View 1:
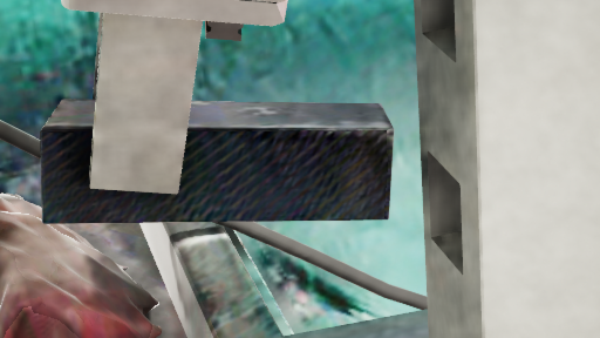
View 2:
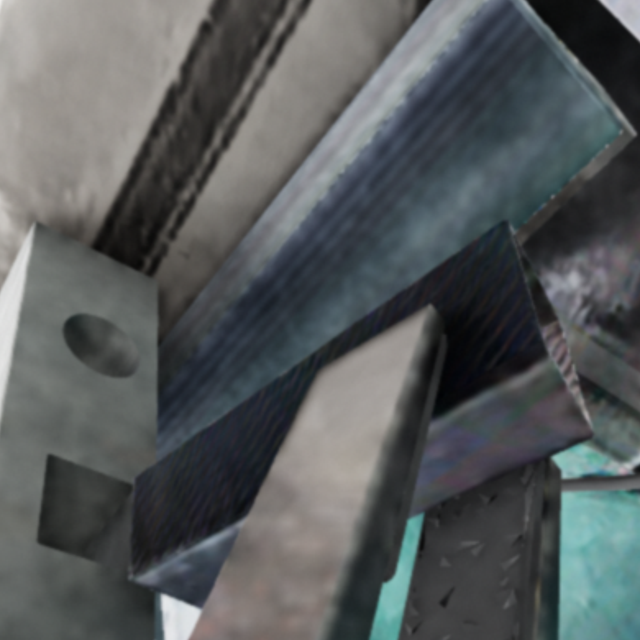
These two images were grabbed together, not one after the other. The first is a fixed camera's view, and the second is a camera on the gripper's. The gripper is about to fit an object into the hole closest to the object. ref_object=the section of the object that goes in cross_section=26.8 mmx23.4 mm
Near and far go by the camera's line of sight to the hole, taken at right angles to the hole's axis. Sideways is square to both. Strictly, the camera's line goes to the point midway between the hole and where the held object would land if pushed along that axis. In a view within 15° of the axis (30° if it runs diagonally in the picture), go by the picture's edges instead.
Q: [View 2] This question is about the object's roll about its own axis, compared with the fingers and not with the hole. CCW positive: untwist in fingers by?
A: -20.7°
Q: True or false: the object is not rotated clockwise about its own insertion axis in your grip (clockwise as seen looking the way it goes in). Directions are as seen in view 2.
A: True
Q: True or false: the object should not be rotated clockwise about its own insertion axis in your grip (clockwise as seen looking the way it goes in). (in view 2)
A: False
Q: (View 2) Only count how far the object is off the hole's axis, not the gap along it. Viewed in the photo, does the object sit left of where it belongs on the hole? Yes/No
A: No
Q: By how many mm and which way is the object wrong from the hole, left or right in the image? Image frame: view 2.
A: 18.2 mm right
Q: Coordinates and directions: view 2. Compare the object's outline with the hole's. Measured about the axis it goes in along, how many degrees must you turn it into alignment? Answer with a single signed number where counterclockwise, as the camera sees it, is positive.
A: -3.1 degrees
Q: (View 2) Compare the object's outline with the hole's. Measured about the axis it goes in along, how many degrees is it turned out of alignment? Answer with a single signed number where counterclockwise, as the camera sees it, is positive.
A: +3.1 degrees
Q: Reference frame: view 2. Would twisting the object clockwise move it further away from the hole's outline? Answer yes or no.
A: No
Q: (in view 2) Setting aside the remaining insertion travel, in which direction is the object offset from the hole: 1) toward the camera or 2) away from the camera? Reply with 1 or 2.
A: 1
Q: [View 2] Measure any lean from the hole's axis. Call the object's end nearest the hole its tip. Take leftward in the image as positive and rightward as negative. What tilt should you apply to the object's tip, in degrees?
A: -14.0°
